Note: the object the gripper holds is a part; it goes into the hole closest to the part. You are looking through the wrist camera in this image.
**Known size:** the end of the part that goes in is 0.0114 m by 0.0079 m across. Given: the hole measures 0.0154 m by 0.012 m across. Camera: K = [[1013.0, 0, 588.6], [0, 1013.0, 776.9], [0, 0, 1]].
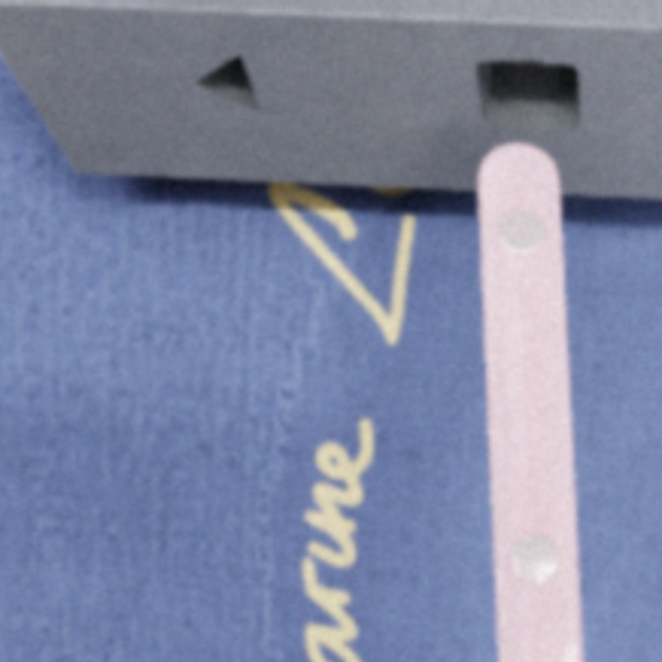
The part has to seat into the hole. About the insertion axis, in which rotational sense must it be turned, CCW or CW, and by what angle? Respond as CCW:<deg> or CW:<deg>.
CCW:6

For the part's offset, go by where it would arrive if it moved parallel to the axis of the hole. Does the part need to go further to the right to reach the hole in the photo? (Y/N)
Y

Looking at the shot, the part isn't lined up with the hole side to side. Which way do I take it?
Right

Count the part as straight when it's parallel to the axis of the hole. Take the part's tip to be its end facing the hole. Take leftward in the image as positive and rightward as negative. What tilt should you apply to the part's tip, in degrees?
-7°

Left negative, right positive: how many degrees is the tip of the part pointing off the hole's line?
-7°

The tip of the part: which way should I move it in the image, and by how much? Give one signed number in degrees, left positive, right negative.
-7°

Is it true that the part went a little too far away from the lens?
No

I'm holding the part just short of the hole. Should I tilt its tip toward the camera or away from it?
Away from the camera.

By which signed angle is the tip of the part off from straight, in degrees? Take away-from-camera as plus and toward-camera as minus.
-8°
